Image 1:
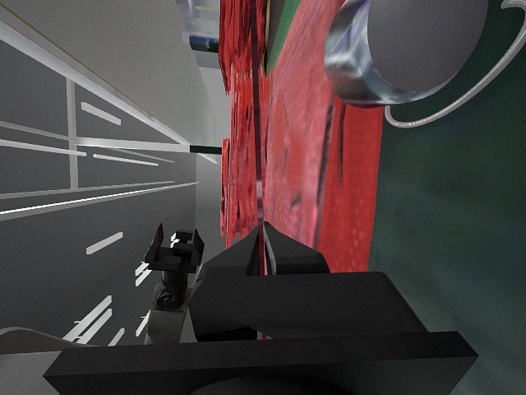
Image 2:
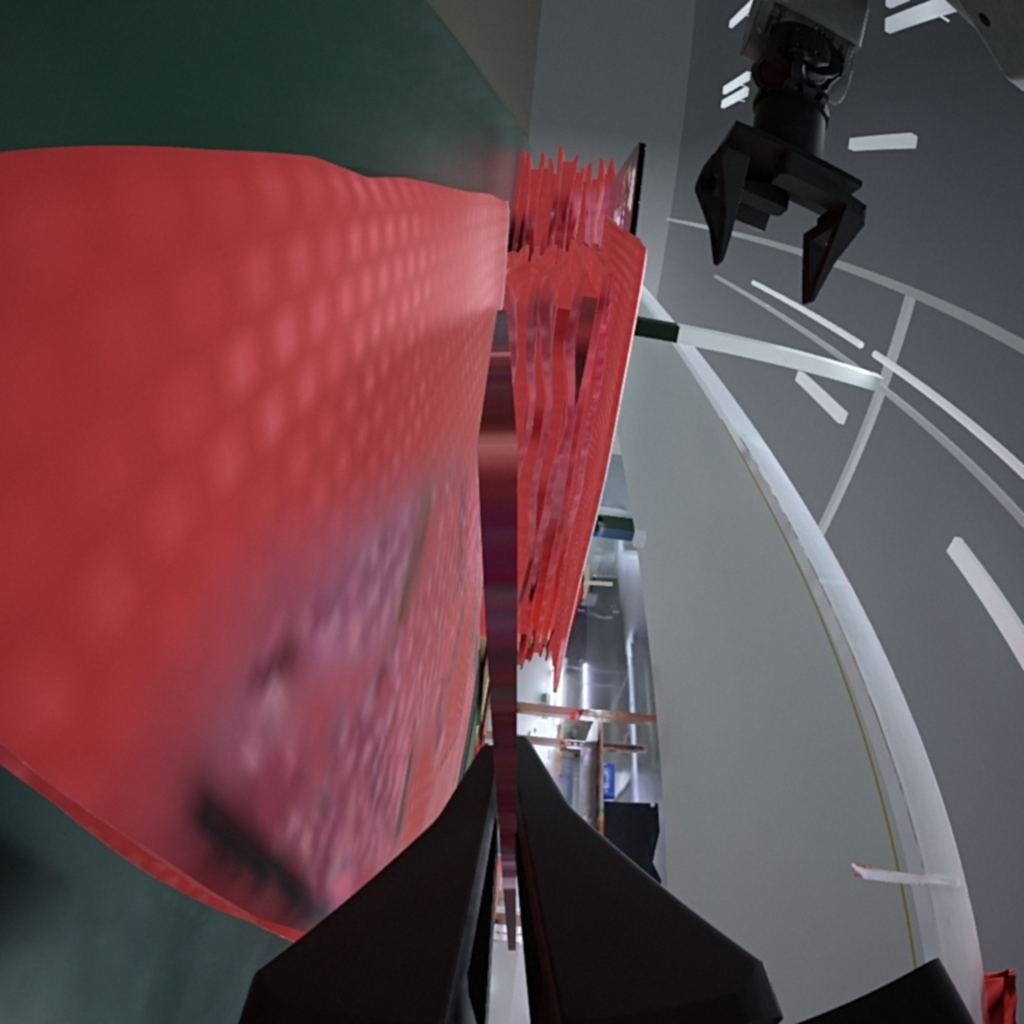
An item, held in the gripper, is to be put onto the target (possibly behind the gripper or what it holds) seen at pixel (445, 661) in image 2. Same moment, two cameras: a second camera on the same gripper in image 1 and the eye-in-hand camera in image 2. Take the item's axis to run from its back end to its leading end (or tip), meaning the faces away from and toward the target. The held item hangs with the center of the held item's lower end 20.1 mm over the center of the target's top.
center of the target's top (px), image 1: (280, 179)
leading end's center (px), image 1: (261, 170)
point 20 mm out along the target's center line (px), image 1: (261, 178)
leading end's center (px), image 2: (501, 679)
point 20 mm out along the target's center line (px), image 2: (502, 670)
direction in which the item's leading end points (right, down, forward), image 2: [-1.00, 0.01, -0.01]
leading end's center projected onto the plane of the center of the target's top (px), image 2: (447, 671)
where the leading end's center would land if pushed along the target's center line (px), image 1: (280, 171)
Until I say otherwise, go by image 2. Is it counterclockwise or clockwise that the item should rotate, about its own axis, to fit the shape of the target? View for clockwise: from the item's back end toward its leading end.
counterclockwise
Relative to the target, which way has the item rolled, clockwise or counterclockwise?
clockwise
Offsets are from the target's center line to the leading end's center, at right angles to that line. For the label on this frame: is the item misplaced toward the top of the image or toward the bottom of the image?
Bottom
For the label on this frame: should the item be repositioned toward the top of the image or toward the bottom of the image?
Top
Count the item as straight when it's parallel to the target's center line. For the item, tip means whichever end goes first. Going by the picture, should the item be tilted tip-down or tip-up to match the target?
tip-up
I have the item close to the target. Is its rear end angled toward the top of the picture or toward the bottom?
Top
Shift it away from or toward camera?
Toward
